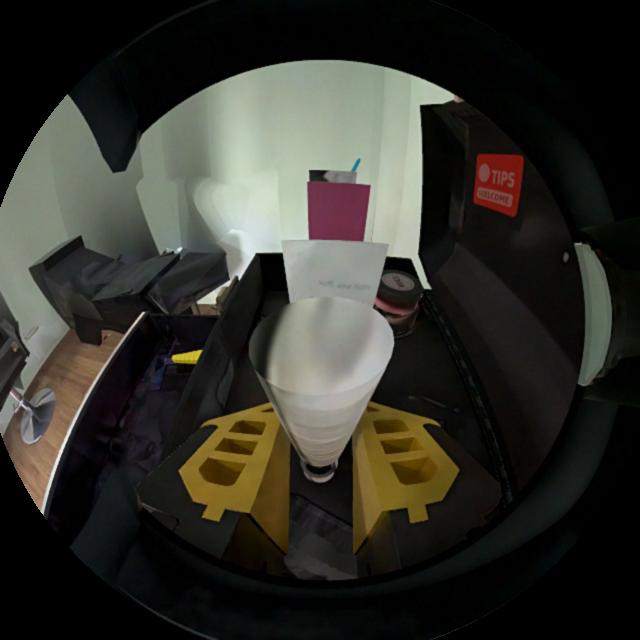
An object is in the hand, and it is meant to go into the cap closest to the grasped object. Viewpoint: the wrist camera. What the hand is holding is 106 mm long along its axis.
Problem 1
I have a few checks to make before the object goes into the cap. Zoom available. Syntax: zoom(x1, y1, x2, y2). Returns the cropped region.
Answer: zoom(270, 410, 370, 510)
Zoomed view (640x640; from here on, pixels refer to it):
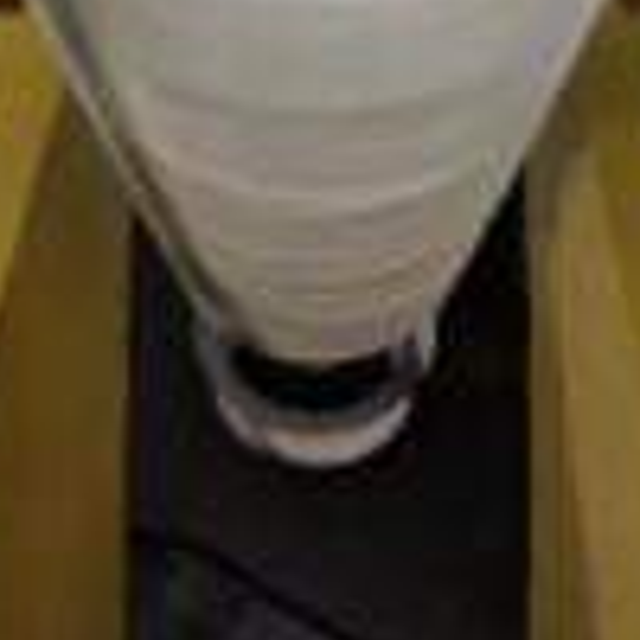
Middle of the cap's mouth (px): [314, 325]
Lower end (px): [314, 284]
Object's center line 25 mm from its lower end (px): [317, 214]
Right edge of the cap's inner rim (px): [411, 329]
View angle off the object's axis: 13°
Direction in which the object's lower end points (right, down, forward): [-0.01, 0.72, 0.69]
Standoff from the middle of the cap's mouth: 0.0083 m
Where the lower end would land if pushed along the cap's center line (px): [313, 308]
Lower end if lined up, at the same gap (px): [316, 302]
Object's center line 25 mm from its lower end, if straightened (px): [319, 194]
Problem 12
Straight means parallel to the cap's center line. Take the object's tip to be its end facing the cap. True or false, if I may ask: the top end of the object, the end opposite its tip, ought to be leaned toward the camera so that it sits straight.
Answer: False
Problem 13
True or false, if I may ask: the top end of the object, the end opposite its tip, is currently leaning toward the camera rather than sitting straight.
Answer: True
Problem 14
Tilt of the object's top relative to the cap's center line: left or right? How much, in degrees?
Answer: 0°
